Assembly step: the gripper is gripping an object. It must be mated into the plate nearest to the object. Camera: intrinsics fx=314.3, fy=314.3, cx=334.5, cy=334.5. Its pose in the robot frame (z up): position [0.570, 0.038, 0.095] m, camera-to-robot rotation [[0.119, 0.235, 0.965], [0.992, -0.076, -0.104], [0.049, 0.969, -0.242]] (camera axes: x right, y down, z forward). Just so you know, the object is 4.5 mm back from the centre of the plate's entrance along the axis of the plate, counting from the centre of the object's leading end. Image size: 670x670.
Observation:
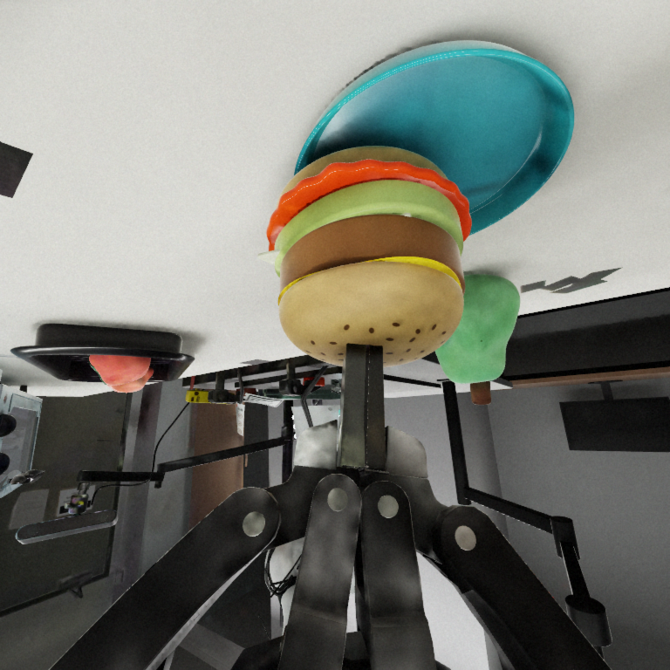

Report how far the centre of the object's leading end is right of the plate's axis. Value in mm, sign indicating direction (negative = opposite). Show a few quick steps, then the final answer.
Leading end at (360, 215), plate at (419, 191)
Gap along the axis ≈ 4.5 mm
Pushed straight in, it lands at (359, 206)
Its miss has a component of 61.4 px left
Scale that way ≈ 2.52 px/mm
Offset = 61.4 / 2.52 = 24.4 mm
So: -24.4
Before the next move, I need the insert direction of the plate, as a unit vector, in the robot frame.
[0.00, 0.00, -1.00]
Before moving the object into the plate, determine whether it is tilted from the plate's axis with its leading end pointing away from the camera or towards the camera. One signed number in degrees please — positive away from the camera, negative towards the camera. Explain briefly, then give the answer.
If it were straight, the object would be seen about 56° from end-on
It's seen about 52° from end-on
Its tail end leans 56 - 52 = 4° towards the camera, so its leading end points away from the camera
So: 4
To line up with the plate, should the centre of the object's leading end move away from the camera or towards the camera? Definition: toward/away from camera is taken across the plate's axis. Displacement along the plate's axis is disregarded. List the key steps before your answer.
Leading end at (360, 215), plate at (419, 191)
Gap along the axis ≈ 4.5 mm
Pushed straight in, it lands at (359, 206)
Its miss has a component of 3.7 px away from the camera
Scale that way ≈ 1.57 px/mm
Offset = 3.7 / 1.57 = 2.4 mm
So: towards
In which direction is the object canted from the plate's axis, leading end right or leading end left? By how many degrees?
0 degrees
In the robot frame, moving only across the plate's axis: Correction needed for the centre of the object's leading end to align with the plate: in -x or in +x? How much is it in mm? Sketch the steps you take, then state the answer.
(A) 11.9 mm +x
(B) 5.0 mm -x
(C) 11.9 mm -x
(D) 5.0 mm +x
Move right ≈ 24.4 mm, along [-0.11, 0.99, 0.00]
Move away from the camera ≈ -2.3 mm, along [0.99, 0.11, 0.00]
x: 24.4 × -0.11 + -2.3 × 0.99 = -5.0 mm
So: B
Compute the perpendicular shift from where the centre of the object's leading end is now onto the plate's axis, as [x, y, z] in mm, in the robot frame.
[-5.0, 24.0, 0.0]
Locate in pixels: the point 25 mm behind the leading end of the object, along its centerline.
(364, 269)
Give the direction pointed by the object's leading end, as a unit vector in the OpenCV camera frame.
[-0.04, -0.95, 0.30]
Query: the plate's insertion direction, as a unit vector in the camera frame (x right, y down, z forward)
[-0.05, -0.97, 0.24]
